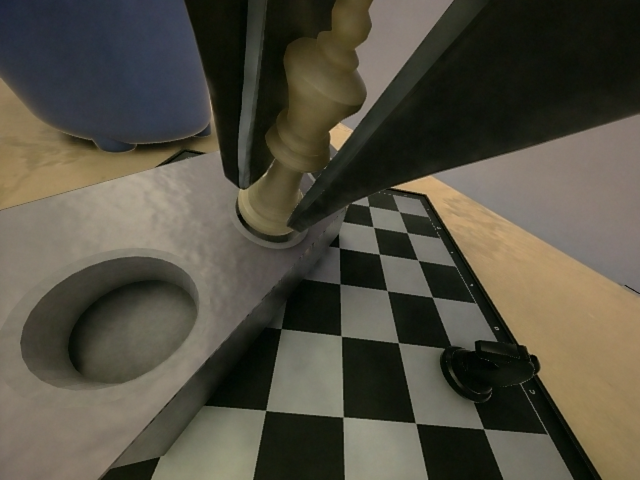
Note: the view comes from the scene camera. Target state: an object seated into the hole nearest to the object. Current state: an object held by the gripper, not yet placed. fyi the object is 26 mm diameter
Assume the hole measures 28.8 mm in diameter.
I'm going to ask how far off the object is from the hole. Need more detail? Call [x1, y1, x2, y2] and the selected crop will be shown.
[100, 0, 460, 360]
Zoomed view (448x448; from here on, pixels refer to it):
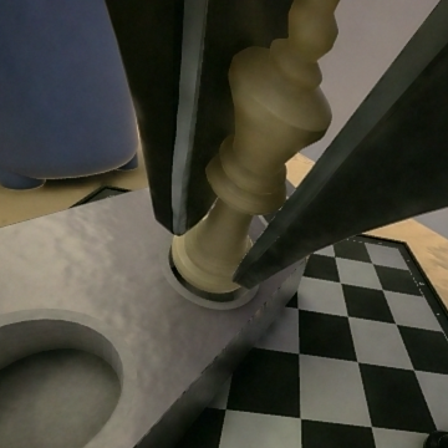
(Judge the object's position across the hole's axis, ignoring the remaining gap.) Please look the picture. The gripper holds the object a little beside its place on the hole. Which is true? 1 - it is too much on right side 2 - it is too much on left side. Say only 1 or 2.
2
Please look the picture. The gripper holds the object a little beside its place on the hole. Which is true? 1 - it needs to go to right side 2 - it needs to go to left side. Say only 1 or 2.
1
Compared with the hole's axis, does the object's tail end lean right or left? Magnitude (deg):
2.2° left
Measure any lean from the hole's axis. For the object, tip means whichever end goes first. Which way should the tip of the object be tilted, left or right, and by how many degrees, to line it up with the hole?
Left, 2.2 degrees
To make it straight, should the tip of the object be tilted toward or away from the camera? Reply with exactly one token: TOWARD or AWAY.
TOWARD
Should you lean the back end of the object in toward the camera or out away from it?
away
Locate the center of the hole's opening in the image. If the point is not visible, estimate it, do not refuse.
(214, 264)
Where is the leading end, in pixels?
(215, 256)
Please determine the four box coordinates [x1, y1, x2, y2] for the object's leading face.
[172, 222, 252, 293]
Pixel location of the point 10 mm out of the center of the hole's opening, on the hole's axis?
(225, 245)
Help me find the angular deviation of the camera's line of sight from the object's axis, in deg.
32.7
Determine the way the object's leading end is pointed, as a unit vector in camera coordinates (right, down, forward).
[-0.42, 0.35, 0.84]
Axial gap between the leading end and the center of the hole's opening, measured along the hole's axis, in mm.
3.4 mm
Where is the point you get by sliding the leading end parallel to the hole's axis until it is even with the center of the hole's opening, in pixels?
(211, 262)
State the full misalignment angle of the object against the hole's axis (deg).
10.4
